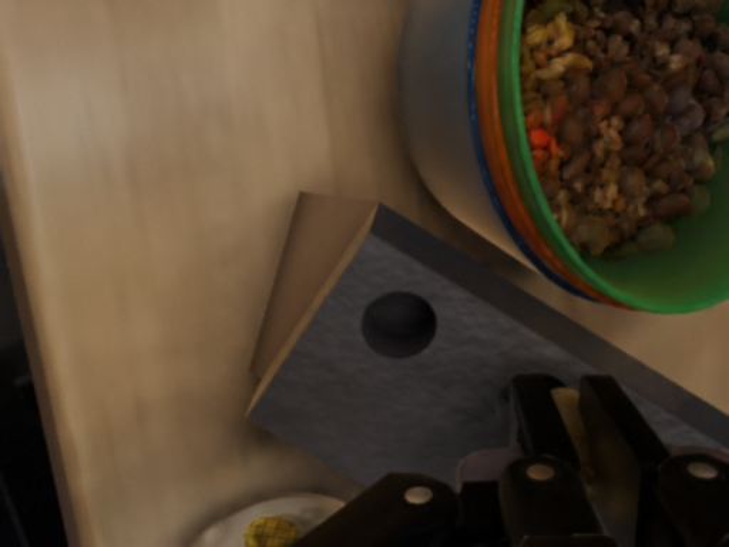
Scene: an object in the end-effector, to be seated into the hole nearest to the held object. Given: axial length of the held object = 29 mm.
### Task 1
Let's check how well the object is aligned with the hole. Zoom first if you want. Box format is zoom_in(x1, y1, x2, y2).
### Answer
zoom_in(410, 310, 630, 530)
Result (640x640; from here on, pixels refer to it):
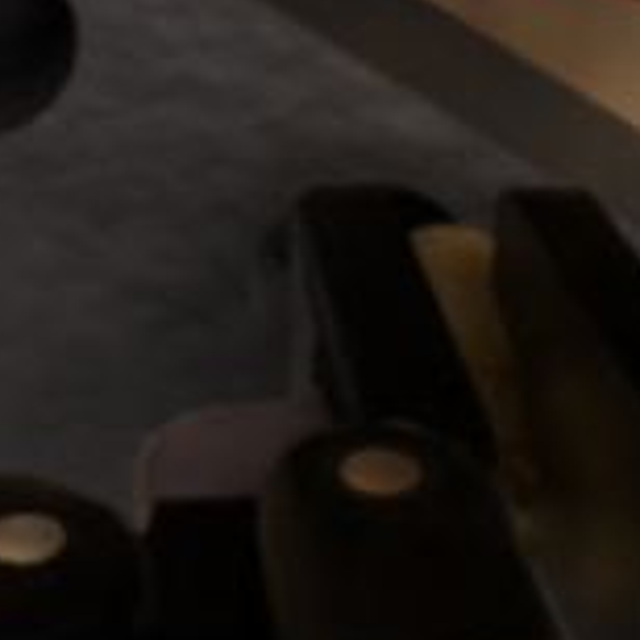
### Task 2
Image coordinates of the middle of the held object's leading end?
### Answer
(436, 289)
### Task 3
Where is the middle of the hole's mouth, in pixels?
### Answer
(360, 277)
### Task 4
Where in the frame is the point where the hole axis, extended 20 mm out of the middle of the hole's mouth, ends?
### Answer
(373, 451)
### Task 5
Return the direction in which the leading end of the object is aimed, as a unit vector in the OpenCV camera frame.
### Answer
[0.13, -0.49, 0.86]
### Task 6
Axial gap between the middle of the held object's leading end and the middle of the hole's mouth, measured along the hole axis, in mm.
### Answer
3 mm
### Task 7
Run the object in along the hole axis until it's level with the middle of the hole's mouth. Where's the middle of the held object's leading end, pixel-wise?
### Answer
(433, 269)
